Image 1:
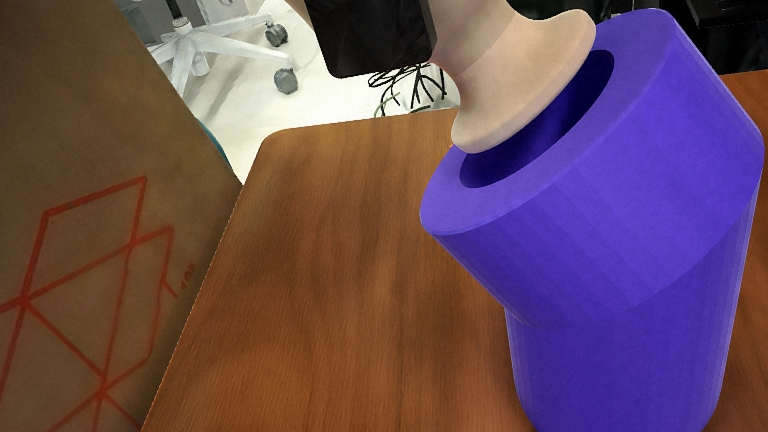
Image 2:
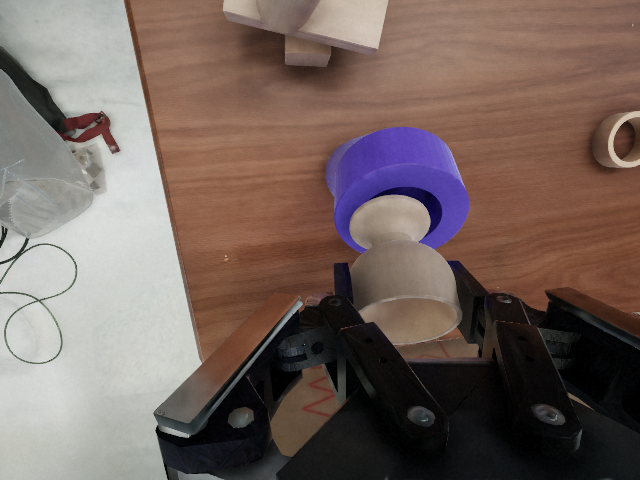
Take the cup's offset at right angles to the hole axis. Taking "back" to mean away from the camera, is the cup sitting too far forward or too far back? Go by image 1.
too far back

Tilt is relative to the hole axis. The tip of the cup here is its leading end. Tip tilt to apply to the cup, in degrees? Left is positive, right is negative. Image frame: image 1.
+3°

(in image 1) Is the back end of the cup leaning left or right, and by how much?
Left, 3°

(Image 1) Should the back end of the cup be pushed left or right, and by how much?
Right, 3°

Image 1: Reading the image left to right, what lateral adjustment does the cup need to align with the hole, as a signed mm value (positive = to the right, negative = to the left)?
-3.4 mm
